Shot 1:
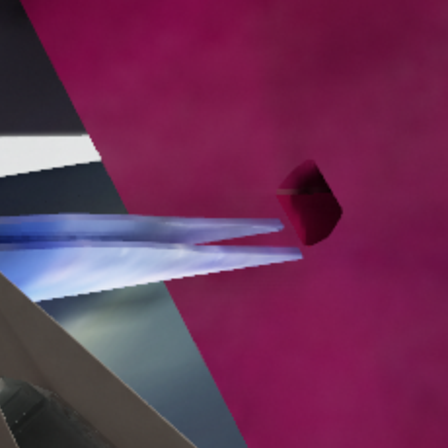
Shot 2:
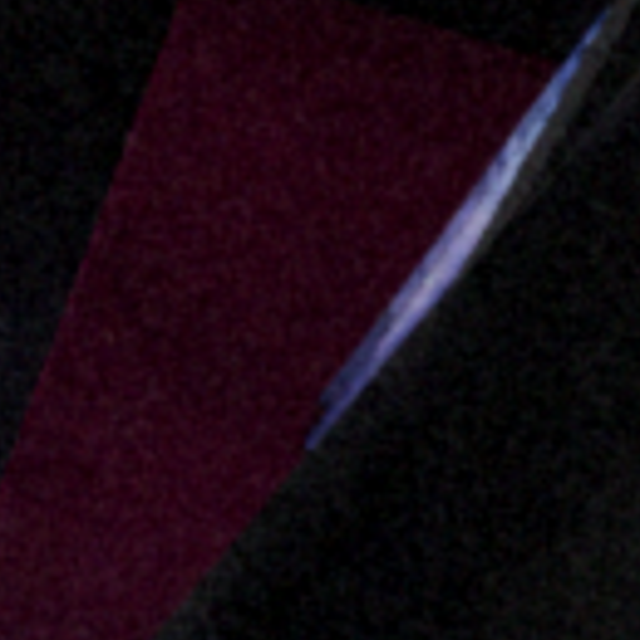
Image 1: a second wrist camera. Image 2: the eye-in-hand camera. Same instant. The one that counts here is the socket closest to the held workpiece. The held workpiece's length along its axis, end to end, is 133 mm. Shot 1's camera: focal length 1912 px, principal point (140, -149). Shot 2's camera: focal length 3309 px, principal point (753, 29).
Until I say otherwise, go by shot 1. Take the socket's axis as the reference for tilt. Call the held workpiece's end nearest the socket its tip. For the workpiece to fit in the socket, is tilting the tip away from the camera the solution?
No

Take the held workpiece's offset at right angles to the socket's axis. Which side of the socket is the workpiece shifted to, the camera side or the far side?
The far side, 0.9 mm.

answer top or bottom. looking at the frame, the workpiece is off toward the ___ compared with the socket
bottom

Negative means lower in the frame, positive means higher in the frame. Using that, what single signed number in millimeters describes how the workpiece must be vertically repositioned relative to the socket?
+3.2 mm
